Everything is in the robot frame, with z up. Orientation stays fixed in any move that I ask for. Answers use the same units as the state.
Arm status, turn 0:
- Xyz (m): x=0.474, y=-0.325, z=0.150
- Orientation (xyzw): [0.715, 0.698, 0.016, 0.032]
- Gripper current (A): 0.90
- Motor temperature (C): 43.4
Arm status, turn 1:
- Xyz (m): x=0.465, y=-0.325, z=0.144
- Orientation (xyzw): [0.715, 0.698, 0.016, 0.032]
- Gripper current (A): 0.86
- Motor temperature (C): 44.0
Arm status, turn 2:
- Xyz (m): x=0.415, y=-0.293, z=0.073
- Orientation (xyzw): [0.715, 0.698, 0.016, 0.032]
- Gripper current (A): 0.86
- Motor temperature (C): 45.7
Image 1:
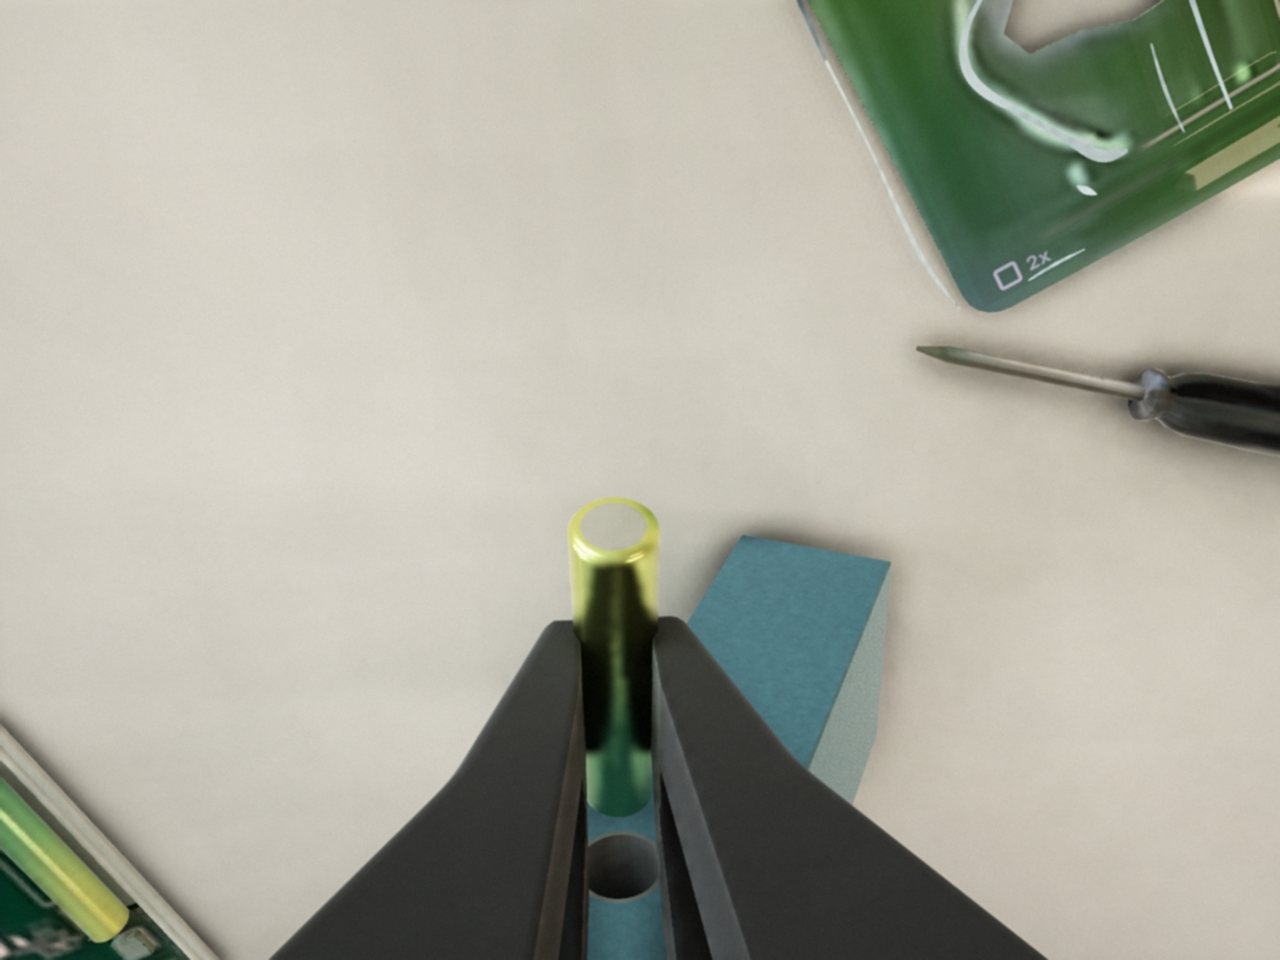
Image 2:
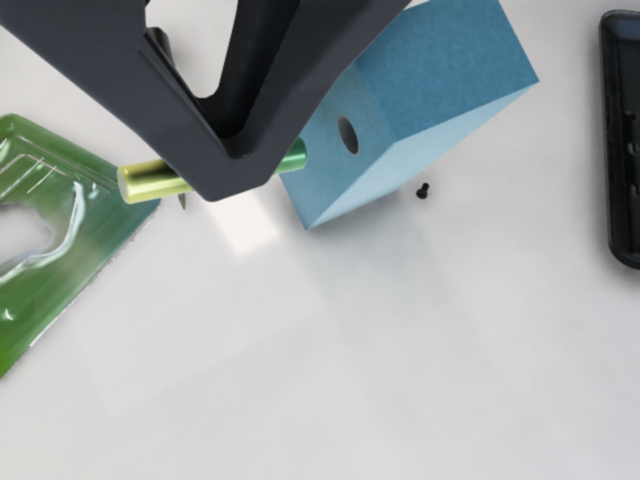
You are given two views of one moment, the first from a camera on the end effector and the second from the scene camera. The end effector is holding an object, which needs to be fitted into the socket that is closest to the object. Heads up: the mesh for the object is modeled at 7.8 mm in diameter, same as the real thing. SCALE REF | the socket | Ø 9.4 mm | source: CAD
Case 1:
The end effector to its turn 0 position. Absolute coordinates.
x=0.474, y=-0.325, z=0.150

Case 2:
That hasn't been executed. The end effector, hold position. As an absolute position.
x=0.415, y=-0.293, z=0.073
